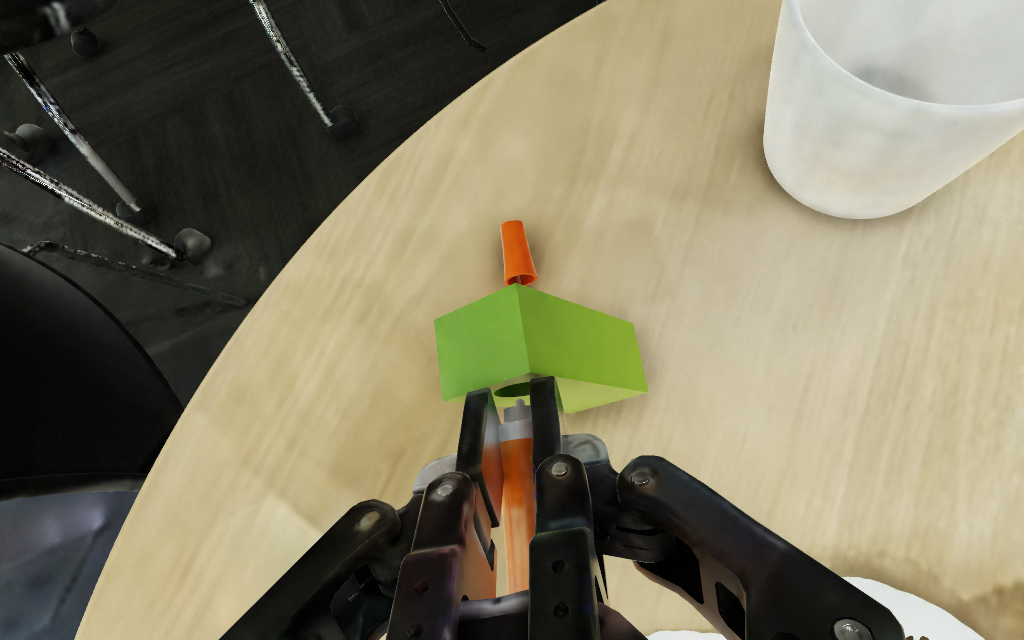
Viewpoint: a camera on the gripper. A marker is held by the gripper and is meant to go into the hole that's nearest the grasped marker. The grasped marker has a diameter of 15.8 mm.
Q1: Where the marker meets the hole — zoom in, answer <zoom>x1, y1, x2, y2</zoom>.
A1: <zoom>450, 360, 660, 570</zoom>
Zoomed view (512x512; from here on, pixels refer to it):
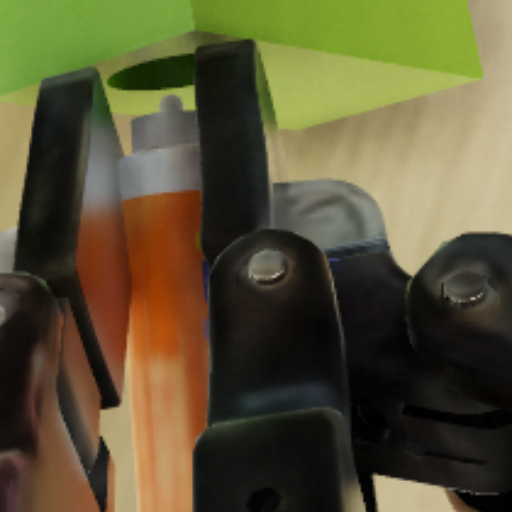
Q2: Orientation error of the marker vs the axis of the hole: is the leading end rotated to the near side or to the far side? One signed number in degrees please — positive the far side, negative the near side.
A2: 0
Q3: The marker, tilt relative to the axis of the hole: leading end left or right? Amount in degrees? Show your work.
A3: Leading end at [170, 94]
30 mm back along its center line: [190, 336]
If it were straight, that would be at [206, 334]
The difference has a component of 16.2 px left
At about 8.2 px/mm, that's 16.2 / 8.2 = 2.0 mm
Its rear end leans asin(2.0 / 30) = 4° that way, so its leading end points right
Answer: 4 deg right
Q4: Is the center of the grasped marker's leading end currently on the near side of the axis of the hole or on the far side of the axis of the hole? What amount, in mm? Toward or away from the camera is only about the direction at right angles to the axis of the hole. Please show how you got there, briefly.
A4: Leading end at [170, 94], hole at [180, 72]
Gap along the axis ≈ 3.8 mm
Pushed straight in, it lands at [166, 65]
Its miss has a component of 8.5 px to the near side
Scale that way ≈ 1.68 px/mm
Offset = 8.5 / 1.68 = 5.1 mm
Answer: 5.1 mm to the near side
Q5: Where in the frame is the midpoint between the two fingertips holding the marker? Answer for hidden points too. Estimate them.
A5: [165, 120]
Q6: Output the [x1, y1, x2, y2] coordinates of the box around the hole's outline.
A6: [106, 51, 253, 90]
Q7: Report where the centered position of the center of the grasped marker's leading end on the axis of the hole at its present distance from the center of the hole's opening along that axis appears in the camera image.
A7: [184, 99]
